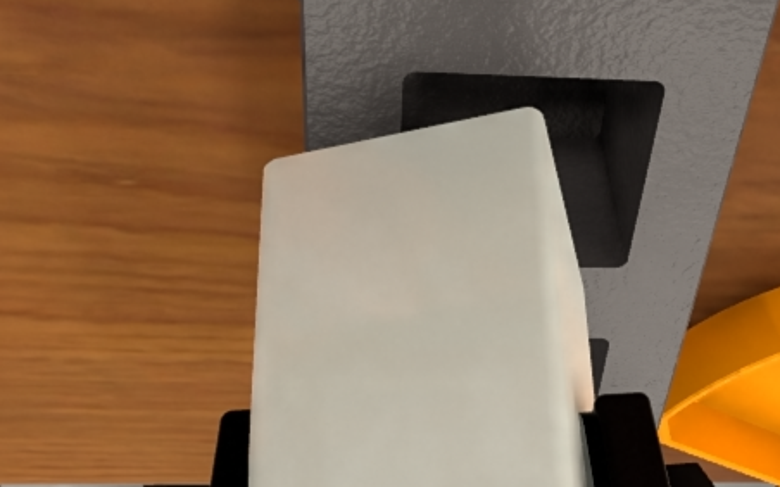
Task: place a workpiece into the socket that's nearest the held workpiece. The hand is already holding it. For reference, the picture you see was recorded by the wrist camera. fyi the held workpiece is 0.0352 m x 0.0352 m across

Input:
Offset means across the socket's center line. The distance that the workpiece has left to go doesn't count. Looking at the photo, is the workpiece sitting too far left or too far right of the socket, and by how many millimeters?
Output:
Too far left, 13 mm
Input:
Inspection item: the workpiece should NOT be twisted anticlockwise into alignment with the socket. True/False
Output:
True
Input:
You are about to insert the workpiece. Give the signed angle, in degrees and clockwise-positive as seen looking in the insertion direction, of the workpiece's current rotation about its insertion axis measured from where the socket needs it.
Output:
-17°
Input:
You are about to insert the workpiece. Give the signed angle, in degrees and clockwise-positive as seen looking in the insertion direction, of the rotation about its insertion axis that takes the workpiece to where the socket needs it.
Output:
+17°
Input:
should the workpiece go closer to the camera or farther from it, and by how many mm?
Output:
farther from the camera, 3 mm
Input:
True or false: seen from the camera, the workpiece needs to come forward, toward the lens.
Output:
False
